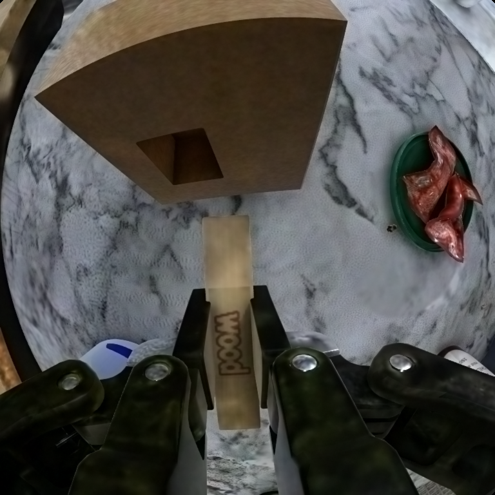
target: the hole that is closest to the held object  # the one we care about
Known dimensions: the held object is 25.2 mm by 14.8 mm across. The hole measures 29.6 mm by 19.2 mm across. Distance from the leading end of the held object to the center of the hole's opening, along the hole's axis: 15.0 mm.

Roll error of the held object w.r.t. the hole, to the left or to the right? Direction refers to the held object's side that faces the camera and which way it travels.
Right
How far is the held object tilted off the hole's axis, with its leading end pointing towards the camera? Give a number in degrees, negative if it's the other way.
5
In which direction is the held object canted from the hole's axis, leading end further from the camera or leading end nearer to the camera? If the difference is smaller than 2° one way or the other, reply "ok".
Nearer
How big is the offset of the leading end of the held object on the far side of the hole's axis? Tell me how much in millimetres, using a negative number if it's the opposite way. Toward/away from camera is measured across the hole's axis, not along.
18.8
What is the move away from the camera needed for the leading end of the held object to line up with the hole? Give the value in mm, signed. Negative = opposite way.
-18.8
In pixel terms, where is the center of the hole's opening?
(185, 161)
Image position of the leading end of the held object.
(227, 223)
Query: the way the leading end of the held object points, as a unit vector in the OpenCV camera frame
[-0.06, -0.99, 0.09]
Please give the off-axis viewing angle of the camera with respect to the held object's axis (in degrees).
79°
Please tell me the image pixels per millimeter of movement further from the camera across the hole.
1.7
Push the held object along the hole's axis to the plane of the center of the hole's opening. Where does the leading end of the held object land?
(225, 185)
